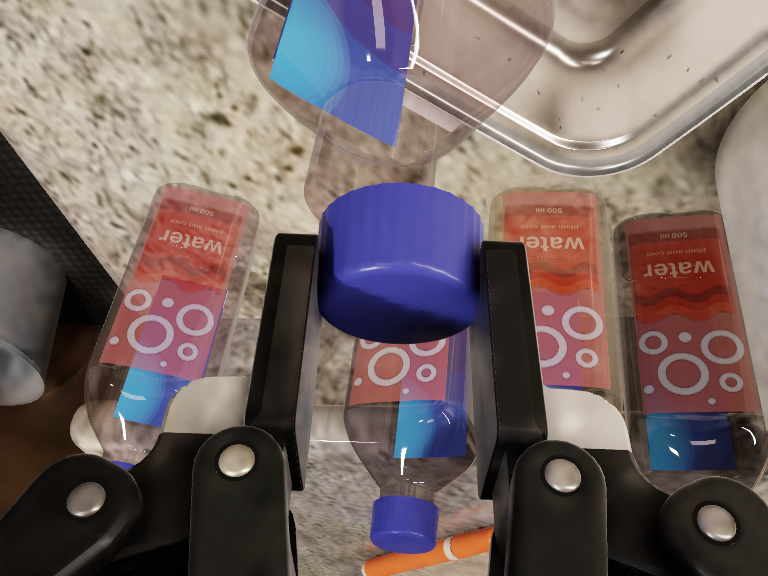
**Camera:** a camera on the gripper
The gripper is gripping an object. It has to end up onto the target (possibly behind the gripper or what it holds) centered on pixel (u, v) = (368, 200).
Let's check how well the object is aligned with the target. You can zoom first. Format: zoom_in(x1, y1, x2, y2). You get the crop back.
zoom_in(180, 40, 580, 440)
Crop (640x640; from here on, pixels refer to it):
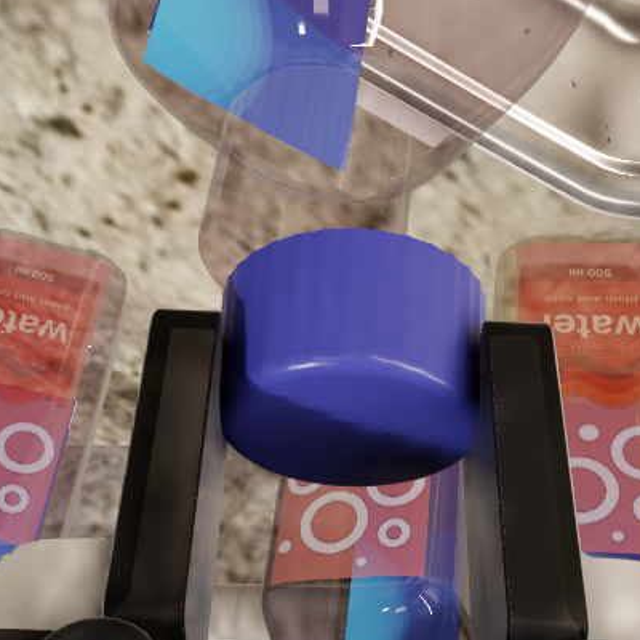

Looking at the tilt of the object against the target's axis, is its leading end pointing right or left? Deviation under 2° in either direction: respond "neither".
left

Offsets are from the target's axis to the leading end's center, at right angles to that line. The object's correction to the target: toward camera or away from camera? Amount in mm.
Away from camera, 2.4 mm.

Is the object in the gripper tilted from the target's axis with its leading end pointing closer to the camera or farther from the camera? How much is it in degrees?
closer, 6°

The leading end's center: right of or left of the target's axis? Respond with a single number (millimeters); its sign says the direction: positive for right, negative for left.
7.1
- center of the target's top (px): (301, 257)
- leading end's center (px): (353, 308)
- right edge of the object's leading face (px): (484, 318)
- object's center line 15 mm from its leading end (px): (349, 420)
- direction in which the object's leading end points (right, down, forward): [0.04, -0.87, 0.49]
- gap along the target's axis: 8.9 mm
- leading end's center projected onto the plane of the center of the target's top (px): (360, 252)
